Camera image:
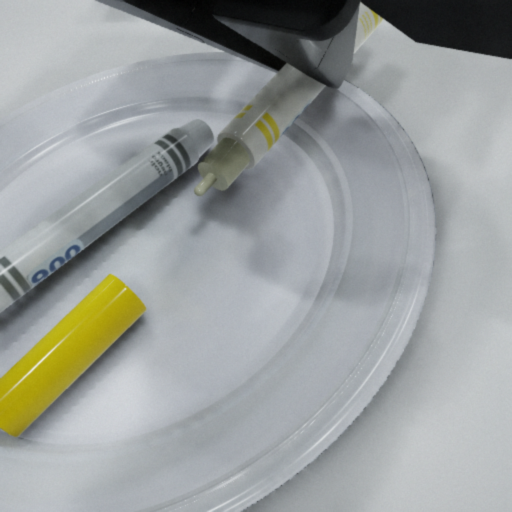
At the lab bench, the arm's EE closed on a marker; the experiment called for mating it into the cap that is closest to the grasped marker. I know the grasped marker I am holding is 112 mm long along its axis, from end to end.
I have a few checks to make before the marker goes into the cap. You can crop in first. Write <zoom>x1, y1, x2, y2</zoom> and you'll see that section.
<zoom>70, 60, 360, 350</zoom>
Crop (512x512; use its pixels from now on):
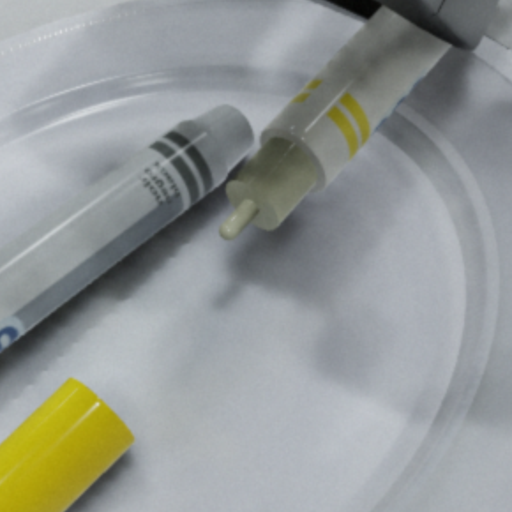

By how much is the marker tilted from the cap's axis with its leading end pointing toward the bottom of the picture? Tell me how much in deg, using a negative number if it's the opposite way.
4

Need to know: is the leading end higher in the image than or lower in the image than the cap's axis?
higher

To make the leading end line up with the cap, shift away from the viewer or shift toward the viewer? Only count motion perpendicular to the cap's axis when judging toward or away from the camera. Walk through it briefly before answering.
Leading end at (222, 237), cap at (102, 409)
Gap along the axis ≈ 32.0 mm
Pushed straight in, it lands at (76, 375)
Its miss has a component of 6.1 px toward the viewer
Scale that way ≈ 0.88 px/mm
Offset = 6.1 / 0.88 = 6.9 mm
Answer: away

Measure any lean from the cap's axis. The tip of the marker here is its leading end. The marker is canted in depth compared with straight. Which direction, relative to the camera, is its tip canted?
Toward the camera

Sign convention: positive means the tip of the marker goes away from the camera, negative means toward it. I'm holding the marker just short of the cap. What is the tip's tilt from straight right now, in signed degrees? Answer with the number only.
-5
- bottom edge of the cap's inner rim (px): (133, 440)
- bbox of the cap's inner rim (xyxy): [71, 378, 134, 440]
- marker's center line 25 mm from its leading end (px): (312, 140)
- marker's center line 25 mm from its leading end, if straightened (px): (323, 142)
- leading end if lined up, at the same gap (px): (240, 275)
